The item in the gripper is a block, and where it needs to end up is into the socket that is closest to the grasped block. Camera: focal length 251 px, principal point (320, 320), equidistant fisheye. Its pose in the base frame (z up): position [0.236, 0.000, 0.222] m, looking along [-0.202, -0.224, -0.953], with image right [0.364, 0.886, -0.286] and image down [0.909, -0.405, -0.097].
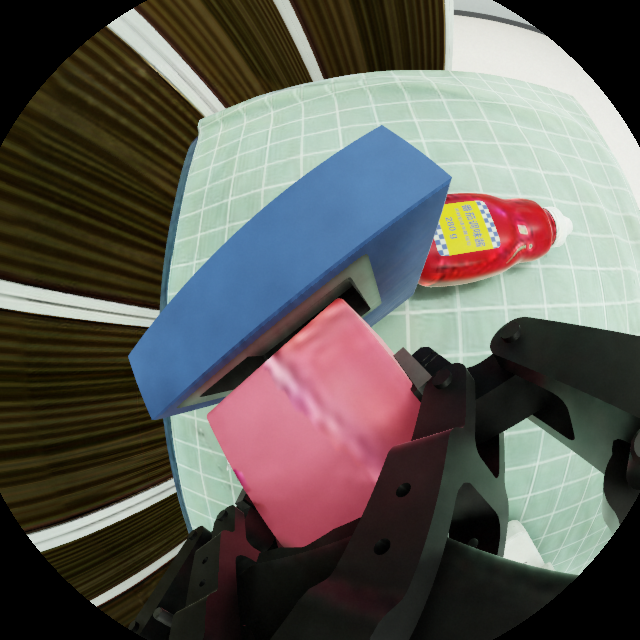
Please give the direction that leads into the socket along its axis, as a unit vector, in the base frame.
[-0.97, -0.23, 0.00]
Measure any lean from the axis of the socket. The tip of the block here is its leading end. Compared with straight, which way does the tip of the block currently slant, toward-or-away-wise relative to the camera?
Away from the camera
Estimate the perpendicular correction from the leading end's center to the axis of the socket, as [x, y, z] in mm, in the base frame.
[-1.2, 5.1, 2.2]
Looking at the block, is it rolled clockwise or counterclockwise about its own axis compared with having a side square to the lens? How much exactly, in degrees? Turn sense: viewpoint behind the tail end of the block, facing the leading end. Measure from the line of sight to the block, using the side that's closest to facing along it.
Counterclockwise, 20°
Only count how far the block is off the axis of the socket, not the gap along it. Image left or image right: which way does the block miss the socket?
Image left
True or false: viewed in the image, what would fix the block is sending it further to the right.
True
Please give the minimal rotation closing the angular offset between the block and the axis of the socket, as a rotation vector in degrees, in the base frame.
[-2, 10, -4]
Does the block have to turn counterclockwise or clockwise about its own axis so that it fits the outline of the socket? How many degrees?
0°
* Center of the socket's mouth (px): (300, 346)
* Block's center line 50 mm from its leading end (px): (367, 460)
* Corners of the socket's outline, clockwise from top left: (197, 397), (349, 275), (370, 309), (277, 378)
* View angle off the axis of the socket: 78°
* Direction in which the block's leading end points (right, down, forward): [-0.55, -0.72, 0.42]
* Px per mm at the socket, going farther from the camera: 0.5
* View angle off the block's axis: 72°
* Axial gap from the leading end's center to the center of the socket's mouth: 10 mm
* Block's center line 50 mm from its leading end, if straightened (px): (364, 456)
